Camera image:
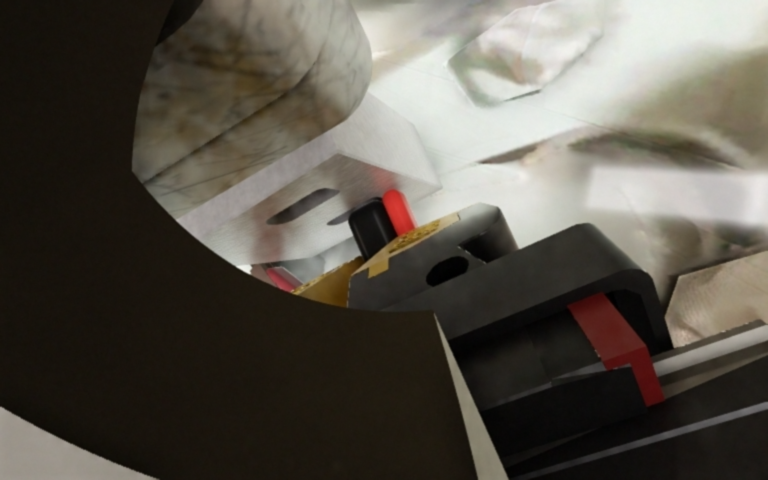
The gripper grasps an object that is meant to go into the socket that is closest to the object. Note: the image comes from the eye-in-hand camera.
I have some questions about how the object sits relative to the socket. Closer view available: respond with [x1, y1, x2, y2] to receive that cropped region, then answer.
[310, 140, 460, 290]
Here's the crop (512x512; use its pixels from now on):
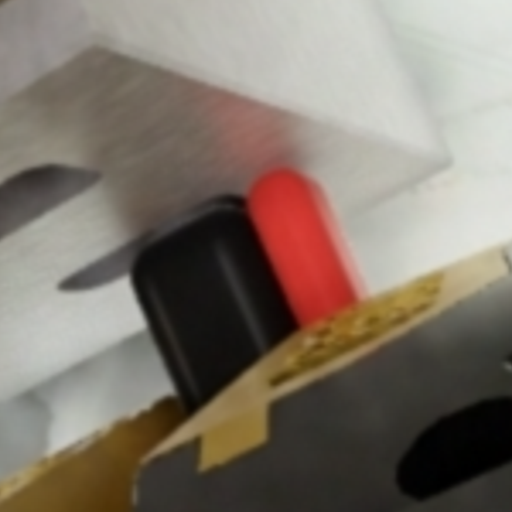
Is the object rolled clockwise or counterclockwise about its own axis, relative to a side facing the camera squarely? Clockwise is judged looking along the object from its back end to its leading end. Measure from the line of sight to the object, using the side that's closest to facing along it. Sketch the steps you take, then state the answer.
Across its leading end, its midline runs from [133, 253] to [302, 163]
Square to the camera, that would run from [124, 249] to [307, 169]
So it's rolled about 18° counterclockwise
=> Counterclockwise
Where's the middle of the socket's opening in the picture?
[153, 245]
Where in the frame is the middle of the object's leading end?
[215, 209]
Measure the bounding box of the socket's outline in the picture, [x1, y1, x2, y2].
[56, 193, 257, 291]
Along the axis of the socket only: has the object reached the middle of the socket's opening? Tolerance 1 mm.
Yes
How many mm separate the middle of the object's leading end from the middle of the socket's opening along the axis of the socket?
0.1 mm
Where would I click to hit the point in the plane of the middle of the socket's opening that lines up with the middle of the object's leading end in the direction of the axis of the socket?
[215, 208]
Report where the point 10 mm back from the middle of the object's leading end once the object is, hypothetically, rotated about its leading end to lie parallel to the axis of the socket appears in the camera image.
[257, 305]
